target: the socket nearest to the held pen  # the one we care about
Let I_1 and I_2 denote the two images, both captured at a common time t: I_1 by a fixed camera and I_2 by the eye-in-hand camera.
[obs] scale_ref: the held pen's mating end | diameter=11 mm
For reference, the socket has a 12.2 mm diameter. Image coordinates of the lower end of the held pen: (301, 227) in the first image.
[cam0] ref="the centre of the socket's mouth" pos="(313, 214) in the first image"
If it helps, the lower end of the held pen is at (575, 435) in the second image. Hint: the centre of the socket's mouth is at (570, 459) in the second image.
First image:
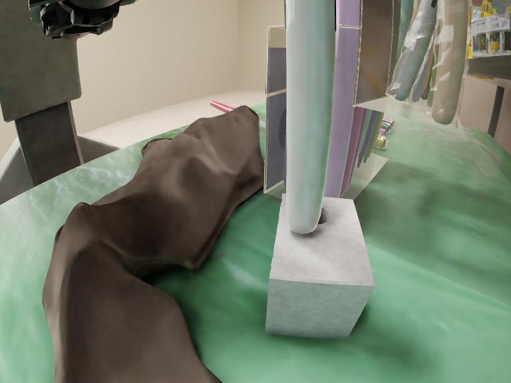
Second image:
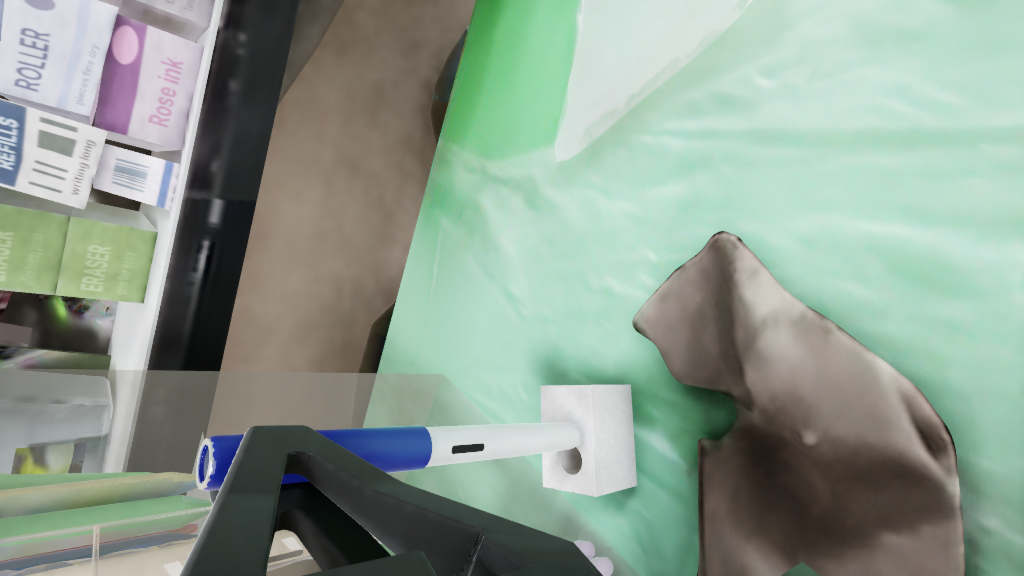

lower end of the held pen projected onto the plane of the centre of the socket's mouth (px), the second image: (577, 435)
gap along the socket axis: 1.4 mm

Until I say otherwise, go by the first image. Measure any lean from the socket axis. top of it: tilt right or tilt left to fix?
right

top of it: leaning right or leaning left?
left

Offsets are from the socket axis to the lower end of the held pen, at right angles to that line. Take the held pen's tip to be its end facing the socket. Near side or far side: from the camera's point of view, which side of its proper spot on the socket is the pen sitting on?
Near side

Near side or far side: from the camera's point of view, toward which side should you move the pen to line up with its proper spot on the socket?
Far side
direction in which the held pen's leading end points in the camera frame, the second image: [0.70, 0.17, 0.70]
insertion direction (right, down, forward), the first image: [-0.01, 0.87, 0.50]

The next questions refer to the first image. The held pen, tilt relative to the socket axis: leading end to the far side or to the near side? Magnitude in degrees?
2.0 degrees to the far side

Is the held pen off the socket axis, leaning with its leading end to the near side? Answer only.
no
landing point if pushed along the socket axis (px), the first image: (301, 231)

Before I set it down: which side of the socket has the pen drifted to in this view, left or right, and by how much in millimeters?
Left, 3.2 millimeters
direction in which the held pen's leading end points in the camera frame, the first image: [0.03, 0.85, 0.52]
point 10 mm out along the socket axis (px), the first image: (316, 190)
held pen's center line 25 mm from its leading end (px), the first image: (307, 156)
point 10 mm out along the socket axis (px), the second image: (555, 462)

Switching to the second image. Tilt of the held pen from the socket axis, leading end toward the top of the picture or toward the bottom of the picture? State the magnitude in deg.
1.4 degrees down

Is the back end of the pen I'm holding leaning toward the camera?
Yes.

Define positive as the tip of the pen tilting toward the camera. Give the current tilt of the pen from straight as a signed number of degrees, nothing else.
-2.4
